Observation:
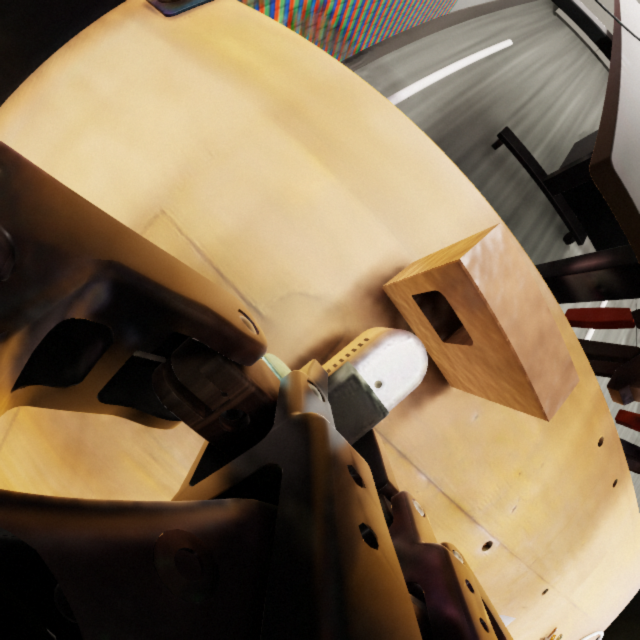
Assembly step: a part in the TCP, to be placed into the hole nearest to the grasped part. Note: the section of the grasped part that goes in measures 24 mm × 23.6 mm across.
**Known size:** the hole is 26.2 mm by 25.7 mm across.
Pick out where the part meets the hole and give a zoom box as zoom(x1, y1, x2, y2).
zoom(290, 230, 520, 460)
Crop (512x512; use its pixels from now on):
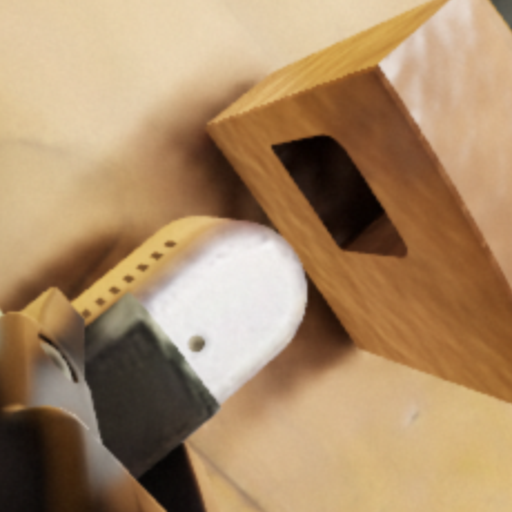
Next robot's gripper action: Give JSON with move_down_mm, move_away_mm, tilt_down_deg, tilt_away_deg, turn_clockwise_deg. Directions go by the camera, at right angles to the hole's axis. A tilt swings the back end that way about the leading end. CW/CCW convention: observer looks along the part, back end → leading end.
{"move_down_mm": 2.0, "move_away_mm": 1.6, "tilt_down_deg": -1, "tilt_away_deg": 0, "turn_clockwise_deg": -2}
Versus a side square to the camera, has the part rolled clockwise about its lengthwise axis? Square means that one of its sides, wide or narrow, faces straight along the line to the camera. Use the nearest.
yes
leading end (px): (268, 244)
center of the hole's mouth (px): (338, 198)
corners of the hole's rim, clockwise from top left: (268, 145), (333, 131), (415, 259), (340, 250)
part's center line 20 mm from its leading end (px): (180, 322)
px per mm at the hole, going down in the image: 5.6
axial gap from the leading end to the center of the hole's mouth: 15.8 mm
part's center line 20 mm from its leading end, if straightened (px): (178, 320)
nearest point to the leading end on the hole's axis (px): (274, 255)
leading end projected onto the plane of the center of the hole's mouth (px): (333, 187)
